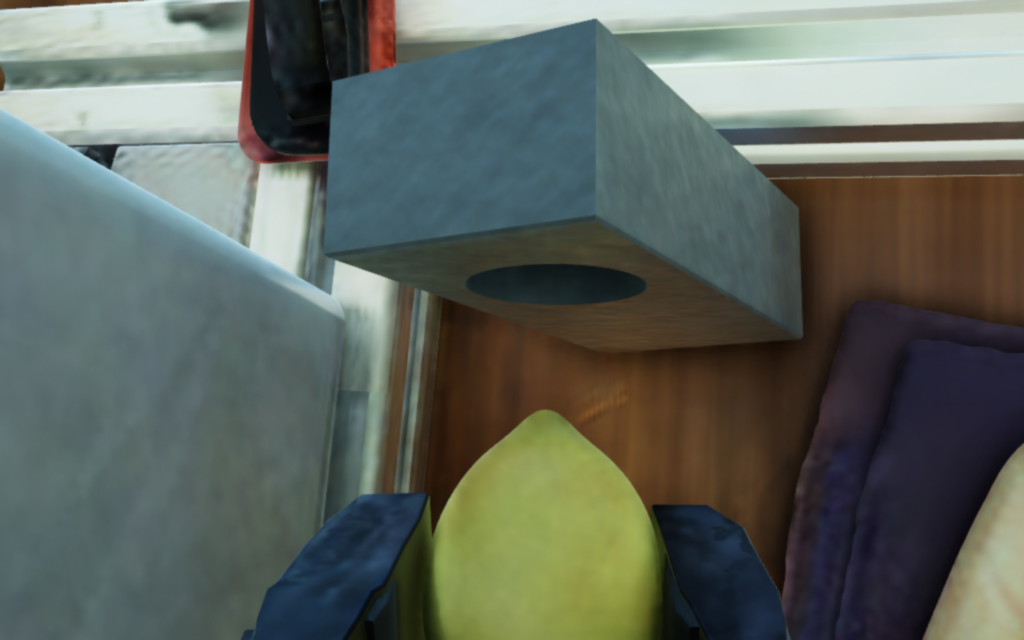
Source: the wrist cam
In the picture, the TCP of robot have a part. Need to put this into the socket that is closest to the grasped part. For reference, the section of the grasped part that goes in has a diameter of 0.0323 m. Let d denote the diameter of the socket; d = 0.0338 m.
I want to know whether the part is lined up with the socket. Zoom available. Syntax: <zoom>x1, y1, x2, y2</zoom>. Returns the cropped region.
<zoom>390, 150, 880, 640</zoom>
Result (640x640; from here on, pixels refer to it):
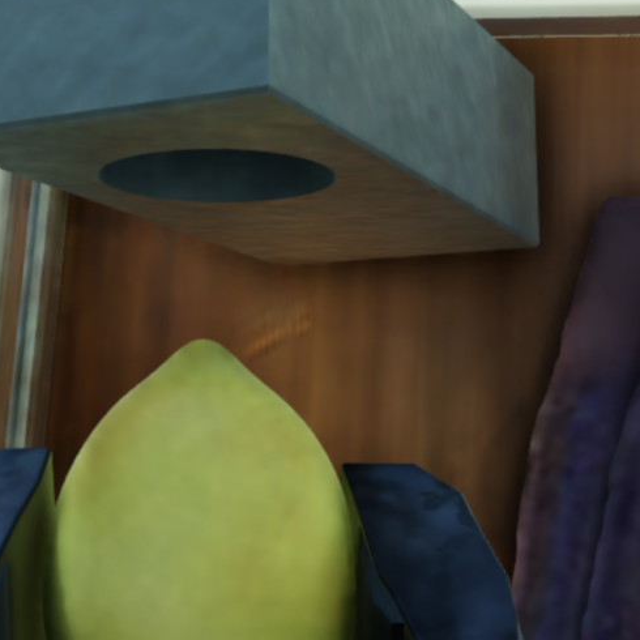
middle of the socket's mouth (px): (217, 177)
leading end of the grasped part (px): (203, 340)
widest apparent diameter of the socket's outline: 238 px
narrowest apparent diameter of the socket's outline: 54 px
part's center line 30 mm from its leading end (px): (201, 560)
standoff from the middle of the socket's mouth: 23.1 mm
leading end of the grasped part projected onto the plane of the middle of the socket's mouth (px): (205, 177)
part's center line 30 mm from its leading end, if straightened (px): (201, 563)
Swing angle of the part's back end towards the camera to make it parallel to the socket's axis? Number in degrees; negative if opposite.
-12
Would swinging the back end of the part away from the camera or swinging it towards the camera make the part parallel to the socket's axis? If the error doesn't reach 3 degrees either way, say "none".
away
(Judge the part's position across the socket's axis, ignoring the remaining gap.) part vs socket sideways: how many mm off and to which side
1.8 mm, left
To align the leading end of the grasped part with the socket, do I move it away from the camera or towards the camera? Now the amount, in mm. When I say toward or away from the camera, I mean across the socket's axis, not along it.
away, 0.3 mm
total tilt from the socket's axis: 12 degrees
